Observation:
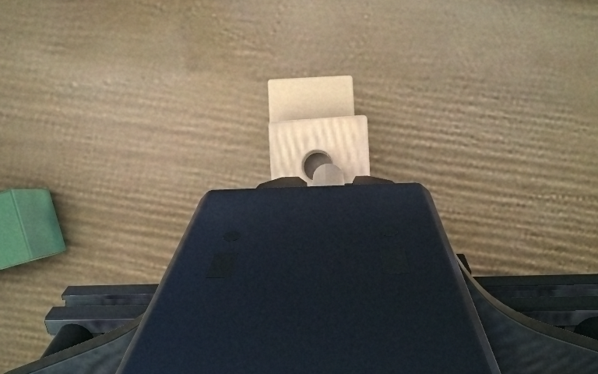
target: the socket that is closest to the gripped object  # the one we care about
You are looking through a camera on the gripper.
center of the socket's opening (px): [317, 165]
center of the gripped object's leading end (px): [328, 177]
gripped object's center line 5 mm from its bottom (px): [328, 183]
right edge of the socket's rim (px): [333, 165]
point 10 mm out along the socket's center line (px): [316, 164]
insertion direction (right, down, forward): [0.06, 0.00, 1.00]
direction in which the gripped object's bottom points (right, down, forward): [0.05, -0.37, 0.93]
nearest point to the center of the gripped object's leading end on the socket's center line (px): [317, 165]
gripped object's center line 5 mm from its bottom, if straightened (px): [328, 177]
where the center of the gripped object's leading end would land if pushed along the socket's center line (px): [328, 177]
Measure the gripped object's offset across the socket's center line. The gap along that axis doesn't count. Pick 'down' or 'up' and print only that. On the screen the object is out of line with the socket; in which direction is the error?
down
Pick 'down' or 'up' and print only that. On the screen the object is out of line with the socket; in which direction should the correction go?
up
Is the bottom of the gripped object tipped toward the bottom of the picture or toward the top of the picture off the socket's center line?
up
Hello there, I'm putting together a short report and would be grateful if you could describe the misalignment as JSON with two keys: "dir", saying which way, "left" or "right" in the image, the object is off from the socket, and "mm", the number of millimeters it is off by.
{"dir": "right", "mm": 3.4}
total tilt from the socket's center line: 22°
